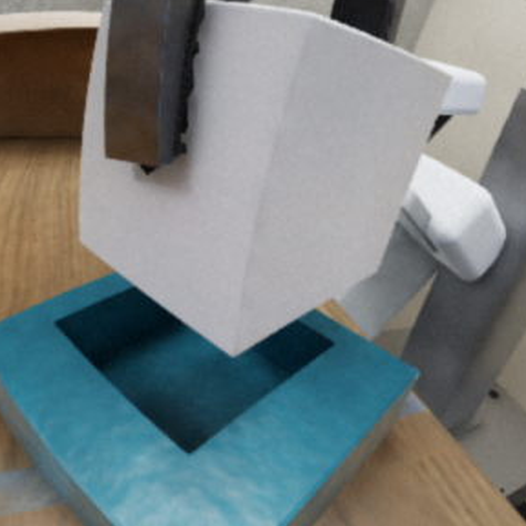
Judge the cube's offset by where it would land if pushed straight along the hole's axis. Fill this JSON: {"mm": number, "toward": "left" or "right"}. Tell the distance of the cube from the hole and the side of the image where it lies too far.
{"mm": 8.5, "toward": "right"}

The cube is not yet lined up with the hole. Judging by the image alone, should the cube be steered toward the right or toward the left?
Toward the left
